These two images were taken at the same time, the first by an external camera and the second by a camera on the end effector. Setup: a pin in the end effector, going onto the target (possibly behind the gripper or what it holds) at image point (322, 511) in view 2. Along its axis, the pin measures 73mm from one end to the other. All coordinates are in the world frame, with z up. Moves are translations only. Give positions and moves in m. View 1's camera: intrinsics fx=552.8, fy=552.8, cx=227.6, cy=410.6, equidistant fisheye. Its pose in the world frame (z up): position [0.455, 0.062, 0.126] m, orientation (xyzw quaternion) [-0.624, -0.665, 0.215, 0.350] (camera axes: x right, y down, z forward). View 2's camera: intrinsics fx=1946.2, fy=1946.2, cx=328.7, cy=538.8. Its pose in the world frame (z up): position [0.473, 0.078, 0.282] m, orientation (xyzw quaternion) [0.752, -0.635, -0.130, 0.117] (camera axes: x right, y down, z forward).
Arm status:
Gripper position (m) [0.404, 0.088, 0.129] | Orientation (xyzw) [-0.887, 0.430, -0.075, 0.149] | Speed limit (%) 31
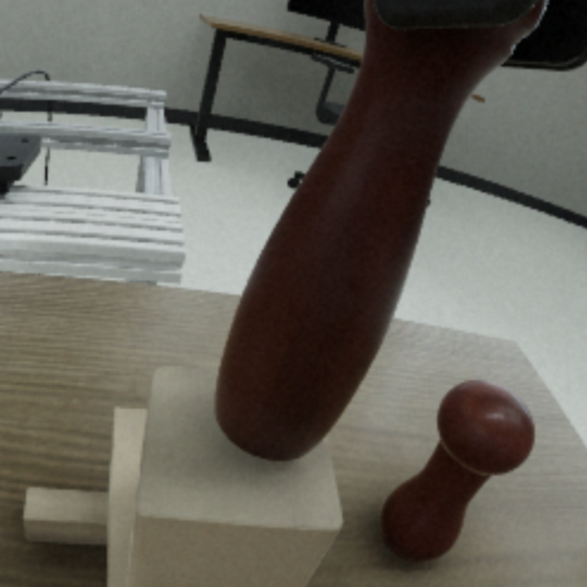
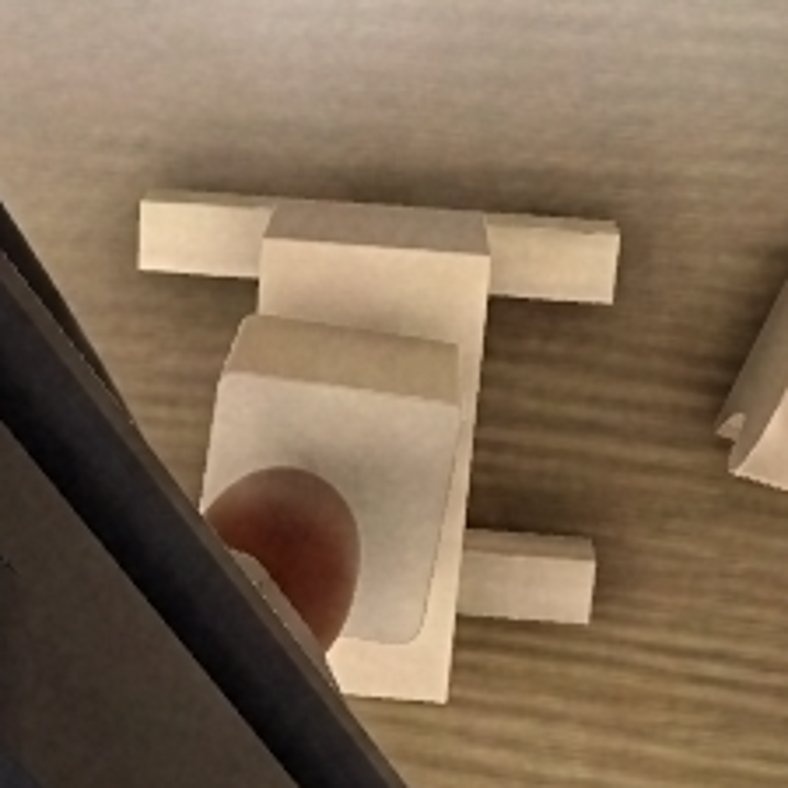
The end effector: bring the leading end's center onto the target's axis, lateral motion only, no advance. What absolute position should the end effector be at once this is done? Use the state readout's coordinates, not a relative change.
[0.407, 0.084, 0.129]
